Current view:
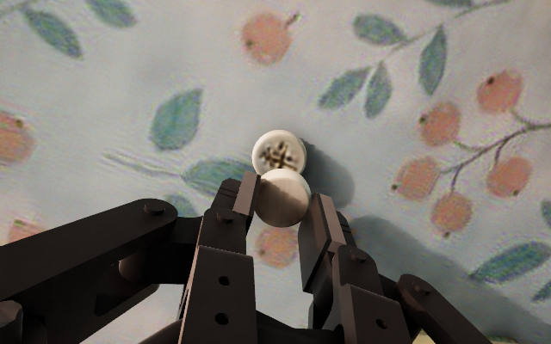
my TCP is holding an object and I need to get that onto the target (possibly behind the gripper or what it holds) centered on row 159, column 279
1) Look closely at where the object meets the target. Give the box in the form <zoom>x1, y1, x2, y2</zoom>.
<zoom>220, 90, 390, 260</zoom>
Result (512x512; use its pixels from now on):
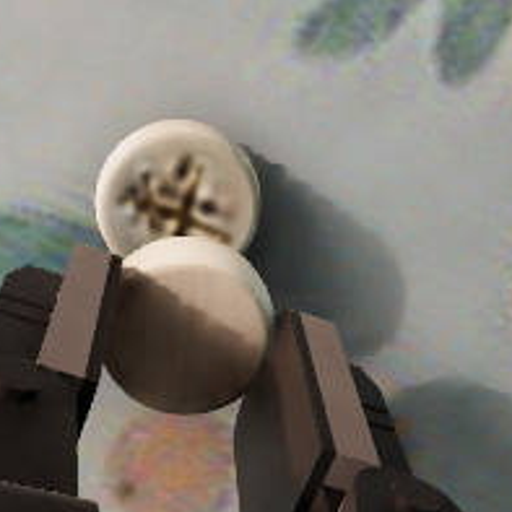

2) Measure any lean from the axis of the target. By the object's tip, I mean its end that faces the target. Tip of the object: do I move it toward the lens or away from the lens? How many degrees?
Away from the lens, 6.0°

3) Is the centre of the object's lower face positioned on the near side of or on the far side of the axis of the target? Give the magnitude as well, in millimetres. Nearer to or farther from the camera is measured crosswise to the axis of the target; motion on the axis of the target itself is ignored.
far side, 14 mm

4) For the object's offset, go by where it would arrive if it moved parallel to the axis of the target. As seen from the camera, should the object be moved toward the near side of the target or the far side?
near
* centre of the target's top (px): [179, 210]
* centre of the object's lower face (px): [185, 310]
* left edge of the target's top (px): [99, 225]
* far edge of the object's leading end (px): [199, 382]
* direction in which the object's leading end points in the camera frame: [0.01, -0.37, 0.93]

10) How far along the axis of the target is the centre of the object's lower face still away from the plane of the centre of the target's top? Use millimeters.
Hard to tell from nearly end-on: roughly 0 to 13 mm. A side view would help.
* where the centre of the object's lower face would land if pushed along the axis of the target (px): [183, 298]
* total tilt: 7.2°
